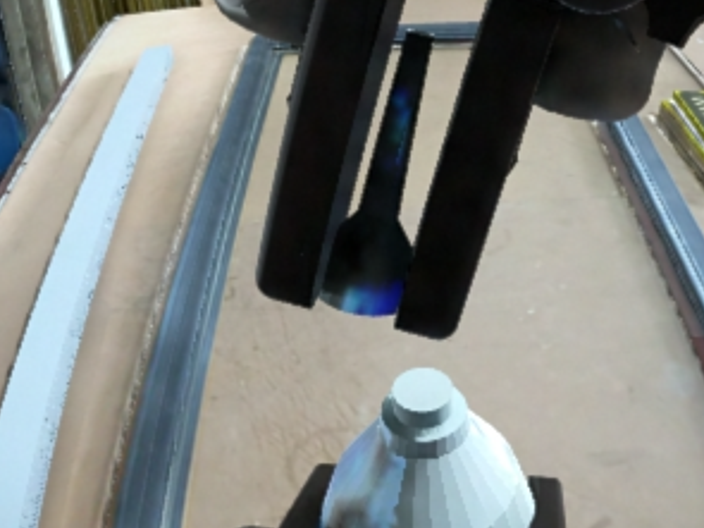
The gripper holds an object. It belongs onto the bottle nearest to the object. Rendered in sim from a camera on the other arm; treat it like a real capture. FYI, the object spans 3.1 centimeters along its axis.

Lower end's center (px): (362, 288)
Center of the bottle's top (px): (422, 389)
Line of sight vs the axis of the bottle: 44°
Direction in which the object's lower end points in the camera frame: [-0.27, 0.85, 0.45]
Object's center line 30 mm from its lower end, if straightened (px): (346, 53)
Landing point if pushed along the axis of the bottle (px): (375, 427)
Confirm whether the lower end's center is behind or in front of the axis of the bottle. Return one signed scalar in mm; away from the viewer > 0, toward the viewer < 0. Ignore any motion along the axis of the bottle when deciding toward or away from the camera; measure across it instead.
-6.9
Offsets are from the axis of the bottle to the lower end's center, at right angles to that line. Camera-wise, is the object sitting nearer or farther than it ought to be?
nearer
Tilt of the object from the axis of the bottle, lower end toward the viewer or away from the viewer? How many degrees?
Toward, 11°
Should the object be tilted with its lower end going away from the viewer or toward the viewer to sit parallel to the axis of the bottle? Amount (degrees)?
Away, 11°
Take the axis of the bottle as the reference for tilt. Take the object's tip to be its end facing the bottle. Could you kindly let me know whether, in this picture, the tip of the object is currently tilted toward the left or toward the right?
The tip is tilted toward the left.
